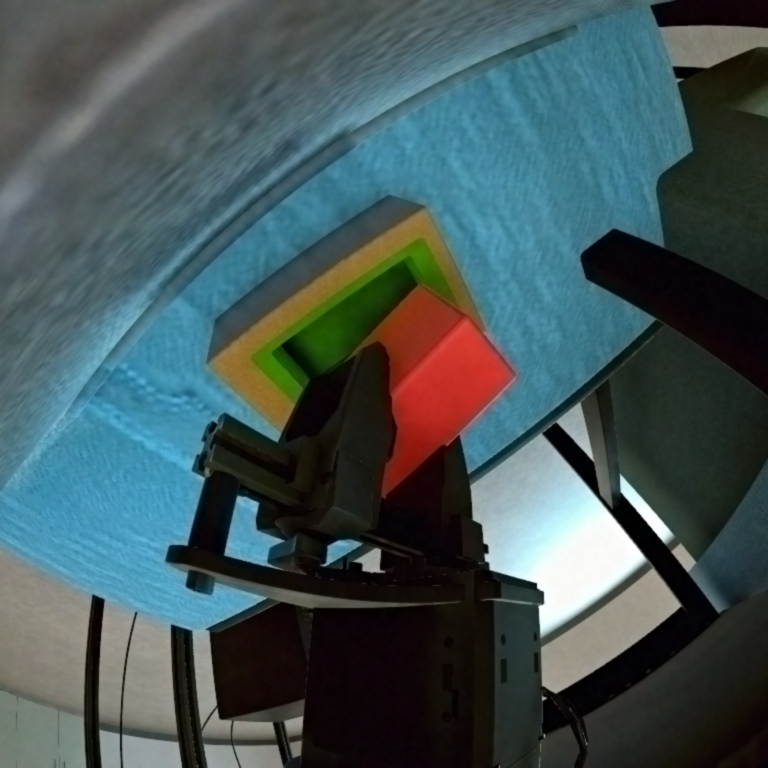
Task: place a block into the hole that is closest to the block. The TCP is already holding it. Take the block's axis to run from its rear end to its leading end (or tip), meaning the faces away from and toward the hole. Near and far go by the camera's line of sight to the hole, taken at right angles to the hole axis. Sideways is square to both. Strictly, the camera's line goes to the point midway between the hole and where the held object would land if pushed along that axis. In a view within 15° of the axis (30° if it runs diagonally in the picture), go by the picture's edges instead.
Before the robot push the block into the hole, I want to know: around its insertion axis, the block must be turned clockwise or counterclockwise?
Clockwise
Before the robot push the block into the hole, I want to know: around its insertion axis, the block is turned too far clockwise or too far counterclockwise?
Too far counterclockwise
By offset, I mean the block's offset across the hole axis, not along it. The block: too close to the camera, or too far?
Too far
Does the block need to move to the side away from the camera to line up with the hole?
No
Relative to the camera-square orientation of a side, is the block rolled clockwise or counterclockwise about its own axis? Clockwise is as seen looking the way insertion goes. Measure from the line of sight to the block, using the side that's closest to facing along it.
counterclockwise
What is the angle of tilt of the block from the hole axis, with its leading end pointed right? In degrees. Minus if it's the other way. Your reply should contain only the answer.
-2
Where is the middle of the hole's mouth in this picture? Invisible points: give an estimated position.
(360, 333)
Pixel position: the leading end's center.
(384, 374)
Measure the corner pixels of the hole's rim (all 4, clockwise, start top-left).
(270, 353), (410, 254), (445, 317), (318, 404)
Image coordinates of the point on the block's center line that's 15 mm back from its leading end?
(399, 397)
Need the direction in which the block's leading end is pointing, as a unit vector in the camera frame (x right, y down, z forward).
[-0.32, -0.50, 0.81]
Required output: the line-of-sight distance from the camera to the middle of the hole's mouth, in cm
14.0 cm
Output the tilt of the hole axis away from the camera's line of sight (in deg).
30
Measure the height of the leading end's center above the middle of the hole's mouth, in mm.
19
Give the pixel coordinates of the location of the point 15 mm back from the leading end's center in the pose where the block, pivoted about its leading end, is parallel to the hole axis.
(398, 399)
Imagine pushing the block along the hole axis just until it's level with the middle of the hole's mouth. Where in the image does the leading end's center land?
(369, 347)
